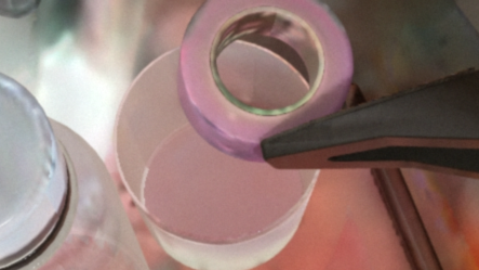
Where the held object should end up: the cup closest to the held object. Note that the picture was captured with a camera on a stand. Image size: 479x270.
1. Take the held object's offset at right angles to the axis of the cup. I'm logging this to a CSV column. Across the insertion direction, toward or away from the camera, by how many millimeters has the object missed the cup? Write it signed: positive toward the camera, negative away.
-11.0
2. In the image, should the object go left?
Yes
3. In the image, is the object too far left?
No
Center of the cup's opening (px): (219, 137)
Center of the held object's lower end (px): (260, 81)
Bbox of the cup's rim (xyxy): [116, 41, 321, 236]
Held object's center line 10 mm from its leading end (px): (264, 69)
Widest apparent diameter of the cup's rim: 206 px
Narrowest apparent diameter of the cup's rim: 194 px
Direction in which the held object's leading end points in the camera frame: [-0.13, 0.24, 0.96]
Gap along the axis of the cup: 10.4 mm
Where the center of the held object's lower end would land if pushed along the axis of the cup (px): (260, 95)
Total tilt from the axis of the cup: 6.0°
